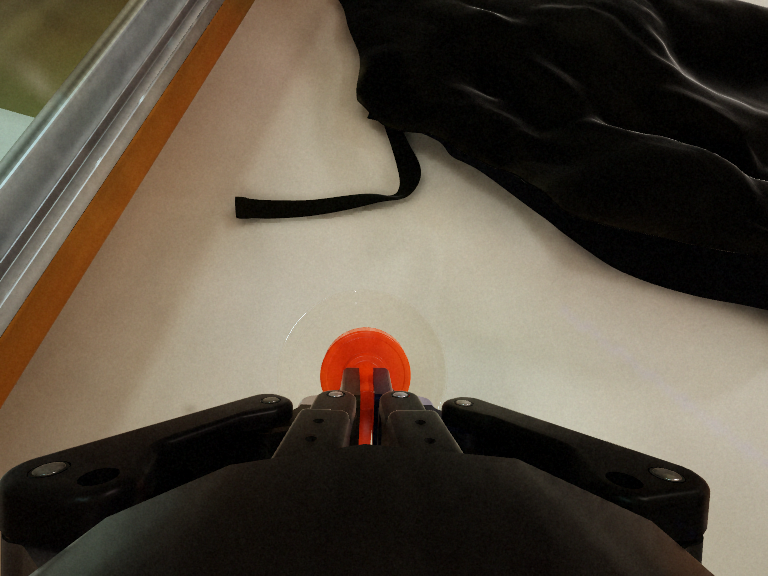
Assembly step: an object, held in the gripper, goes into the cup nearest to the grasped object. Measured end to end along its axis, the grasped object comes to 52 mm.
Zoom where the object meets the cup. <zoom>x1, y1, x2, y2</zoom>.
<zoom>120, 186, 510, 576</zoom>
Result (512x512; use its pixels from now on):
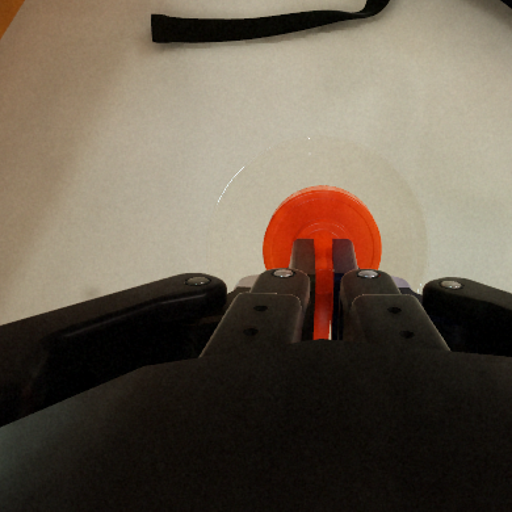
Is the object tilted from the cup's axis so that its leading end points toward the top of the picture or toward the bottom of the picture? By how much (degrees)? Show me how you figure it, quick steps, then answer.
Leading end at (322, 245)
50 mm back along its center line: (323, 283)
If it were straight, that would be at (323, 217)
The difference has a component of 64.4 px toward the bottom of the picture
At about 3.75 px/mm, that's 64.4 / 3.75 = 17.2 mm
Its rear end leans asin(17.2 / 50) = 20° that way, so its leading end points toward the top of the picture
Answer: 20 degrees up
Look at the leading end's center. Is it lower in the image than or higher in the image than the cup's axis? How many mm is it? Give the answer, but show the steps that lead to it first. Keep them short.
Leading end at (322, 245), cup at (319, 240)
Gap along the axis ≈ 23.3 mm
Pushed straight in, it lands at (321, 253)
Its miss has a component of 13.5 px toward the bottom of the picture
Scale that way ≈ 2.47 px/mm
Offset = 13.5 / 2.47 = 5.5 mm
Answer: 5.5 mm lower
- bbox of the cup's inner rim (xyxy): [210, 139, 425, 355]
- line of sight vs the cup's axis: 9 degrees
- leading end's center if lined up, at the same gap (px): (319, 229)
